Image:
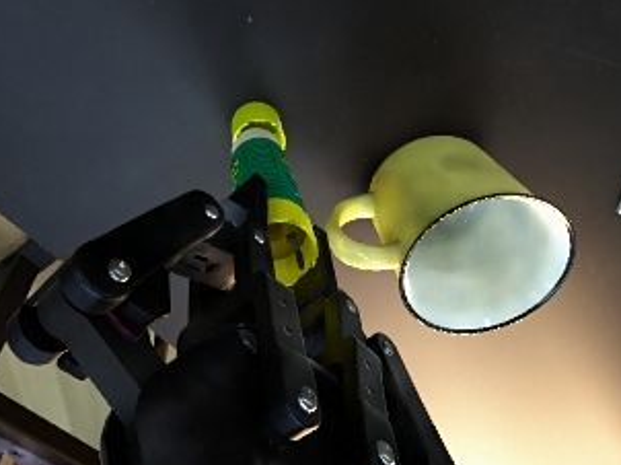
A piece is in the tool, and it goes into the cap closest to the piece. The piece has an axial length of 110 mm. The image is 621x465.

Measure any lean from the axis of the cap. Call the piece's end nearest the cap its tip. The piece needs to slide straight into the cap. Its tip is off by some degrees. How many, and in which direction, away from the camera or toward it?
6 degrees, away from the camera.

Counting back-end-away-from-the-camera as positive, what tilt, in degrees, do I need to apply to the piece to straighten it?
6 degrees

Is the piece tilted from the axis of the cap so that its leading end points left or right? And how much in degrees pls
left, 1°

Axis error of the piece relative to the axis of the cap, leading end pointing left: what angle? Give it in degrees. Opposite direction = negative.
1

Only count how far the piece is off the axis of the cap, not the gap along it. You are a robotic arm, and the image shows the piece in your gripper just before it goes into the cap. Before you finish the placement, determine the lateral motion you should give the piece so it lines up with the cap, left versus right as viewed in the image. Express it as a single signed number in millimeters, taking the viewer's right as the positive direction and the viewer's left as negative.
+2.7 mm

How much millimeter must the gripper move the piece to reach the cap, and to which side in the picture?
2.7 mm to the right

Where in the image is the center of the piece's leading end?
(255, 148)

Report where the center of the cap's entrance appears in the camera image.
(259, 143)

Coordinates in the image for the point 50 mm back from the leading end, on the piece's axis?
(263, 185)

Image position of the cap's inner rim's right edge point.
(282, 139)

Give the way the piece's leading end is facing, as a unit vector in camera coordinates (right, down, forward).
[-0.07, -0.37, 0.93]

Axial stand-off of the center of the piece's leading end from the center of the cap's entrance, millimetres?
Hard to tell from this far: roughly 0 to 10 mm. A closer look would help.

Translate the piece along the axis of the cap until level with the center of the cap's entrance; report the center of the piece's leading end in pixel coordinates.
(254, 144)
